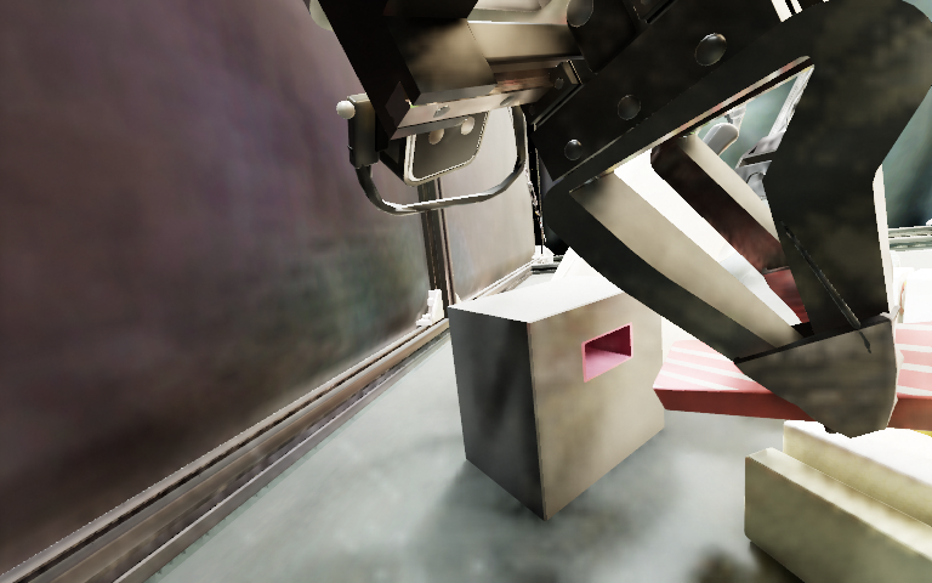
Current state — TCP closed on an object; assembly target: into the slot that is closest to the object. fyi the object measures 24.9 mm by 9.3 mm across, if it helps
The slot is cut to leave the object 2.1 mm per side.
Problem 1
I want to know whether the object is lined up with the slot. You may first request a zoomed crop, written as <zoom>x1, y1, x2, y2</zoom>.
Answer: <zoom>402, 53, 932, 583</zoom>
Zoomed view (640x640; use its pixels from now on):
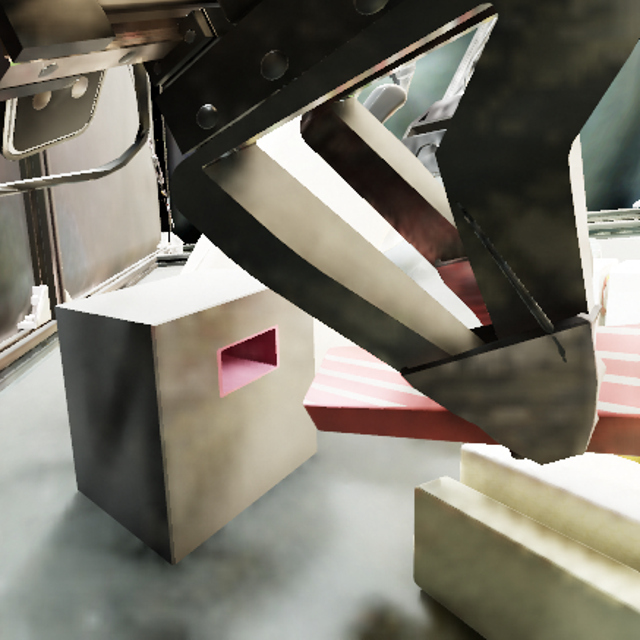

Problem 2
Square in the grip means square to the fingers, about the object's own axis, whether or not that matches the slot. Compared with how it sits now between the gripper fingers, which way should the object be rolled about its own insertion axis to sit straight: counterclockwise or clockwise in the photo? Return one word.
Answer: clockwise

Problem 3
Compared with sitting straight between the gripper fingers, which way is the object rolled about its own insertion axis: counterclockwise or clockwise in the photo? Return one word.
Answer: counterclockwise

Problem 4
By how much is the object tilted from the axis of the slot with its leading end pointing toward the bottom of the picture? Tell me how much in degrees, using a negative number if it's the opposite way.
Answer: 14.3

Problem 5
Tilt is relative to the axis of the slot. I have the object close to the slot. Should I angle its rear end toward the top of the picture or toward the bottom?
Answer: Bottom

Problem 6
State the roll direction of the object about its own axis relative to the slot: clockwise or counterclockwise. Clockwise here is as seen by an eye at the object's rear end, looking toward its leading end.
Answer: counterclockwise

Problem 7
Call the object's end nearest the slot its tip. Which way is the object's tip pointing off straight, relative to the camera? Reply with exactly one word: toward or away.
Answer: away

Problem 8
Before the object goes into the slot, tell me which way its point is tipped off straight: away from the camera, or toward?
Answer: Away

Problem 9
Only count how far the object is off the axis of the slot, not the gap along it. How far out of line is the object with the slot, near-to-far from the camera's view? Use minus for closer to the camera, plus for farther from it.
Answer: +3.0 mm

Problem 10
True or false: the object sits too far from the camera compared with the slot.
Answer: True
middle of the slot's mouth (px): (250, 359)
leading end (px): (322, 386)
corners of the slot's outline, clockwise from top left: (220, 350), (275, 327), (277, 366), (223, 394)
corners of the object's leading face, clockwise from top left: (328, 346), (341, 370), (315, 431), (299, 404)
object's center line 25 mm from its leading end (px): (432, 386)
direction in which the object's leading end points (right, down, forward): [-0.55, 0.19, 0.81]
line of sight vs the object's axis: 63.1°
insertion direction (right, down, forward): [-0.57, -0.07, 0.82]
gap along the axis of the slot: 20.9 mm
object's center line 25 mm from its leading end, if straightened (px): (435, 414)
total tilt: 14.9°
